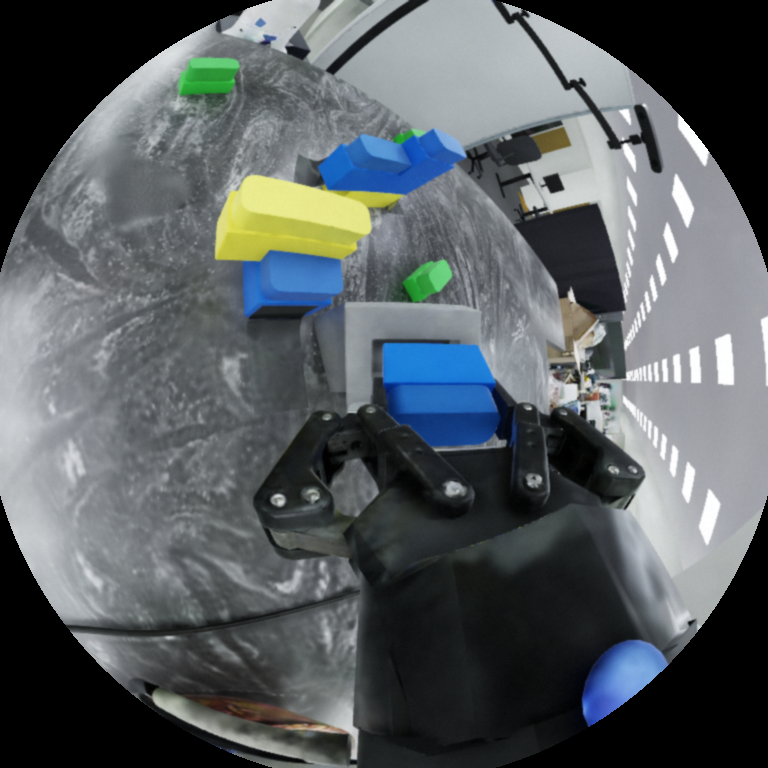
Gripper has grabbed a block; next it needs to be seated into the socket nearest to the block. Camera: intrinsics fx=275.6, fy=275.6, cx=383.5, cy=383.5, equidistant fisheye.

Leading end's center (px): (429, 362)
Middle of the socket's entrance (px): (416, 361)
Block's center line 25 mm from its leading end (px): (435, 387)
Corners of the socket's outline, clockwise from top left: (371, 339), (460, 340), (455, 381), (371, 383)
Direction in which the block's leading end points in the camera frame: [-0.01, -0.66, 0.75]
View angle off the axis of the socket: 22.1 degrees
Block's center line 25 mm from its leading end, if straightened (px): (440, 376)
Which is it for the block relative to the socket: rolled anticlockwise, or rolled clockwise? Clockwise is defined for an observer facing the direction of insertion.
Anticlockwise
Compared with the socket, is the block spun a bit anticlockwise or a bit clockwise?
anticlockwise
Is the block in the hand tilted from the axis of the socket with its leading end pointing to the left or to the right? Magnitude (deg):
5.1 degrees right
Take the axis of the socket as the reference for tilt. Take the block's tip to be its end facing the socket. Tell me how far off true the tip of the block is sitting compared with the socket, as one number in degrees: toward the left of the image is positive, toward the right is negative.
-5.1°
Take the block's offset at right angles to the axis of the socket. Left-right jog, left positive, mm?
6 mm
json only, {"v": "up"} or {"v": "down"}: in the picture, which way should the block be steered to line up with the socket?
{"v": "down"}
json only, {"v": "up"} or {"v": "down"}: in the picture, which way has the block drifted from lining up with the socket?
{"v": "up"}
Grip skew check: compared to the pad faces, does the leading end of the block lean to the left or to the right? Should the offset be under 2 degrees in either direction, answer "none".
none
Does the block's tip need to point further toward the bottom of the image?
Yes
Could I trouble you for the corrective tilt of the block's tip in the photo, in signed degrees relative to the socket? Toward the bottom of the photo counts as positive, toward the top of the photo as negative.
+18.5°
